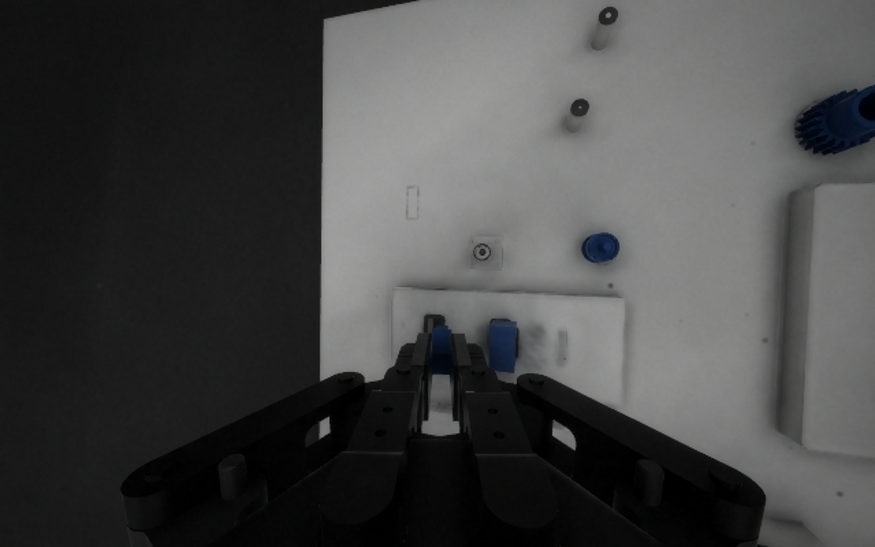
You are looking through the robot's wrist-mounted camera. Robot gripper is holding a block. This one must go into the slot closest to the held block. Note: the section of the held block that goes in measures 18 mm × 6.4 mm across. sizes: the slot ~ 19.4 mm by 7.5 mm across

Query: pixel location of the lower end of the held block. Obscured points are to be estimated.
[441, 341]

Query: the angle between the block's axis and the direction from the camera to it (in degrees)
21 deg

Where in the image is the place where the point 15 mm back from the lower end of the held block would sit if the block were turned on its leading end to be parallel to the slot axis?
[433, 348]

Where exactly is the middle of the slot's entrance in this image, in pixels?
[434, 336]

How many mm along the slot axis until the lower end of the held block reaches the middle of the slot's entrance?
3 mm

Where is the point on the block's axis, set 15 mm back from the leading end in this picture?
[441, 353]

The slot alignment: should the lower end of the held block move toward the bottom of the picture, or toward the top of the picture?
up

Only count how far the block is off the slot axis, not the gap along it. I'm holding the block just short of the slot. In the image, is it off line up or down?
down

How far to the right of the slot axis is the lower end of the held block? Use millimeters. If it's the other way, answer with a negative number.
5

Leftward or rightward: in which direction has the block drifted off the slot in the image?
Rightward

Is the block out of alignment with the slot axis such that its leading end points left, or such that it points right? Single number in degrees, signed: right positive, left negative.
-14

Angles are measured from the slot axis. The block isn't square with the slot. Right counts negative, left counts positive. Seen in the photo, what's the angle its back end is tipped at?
-14°

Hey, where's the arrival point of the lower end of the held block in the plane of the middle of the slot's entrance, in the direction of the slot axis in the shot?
[442, 340]

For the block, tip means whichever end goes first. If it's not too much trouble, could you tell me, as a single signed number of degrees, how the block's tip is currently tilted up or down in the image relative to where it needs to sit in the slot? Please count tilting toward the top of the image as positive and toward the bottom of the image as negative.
+8°

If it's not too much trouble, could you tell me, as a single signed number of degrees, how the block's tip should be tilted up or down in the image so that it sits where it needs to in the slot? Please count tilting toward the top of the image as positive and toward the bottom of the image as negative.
-8°
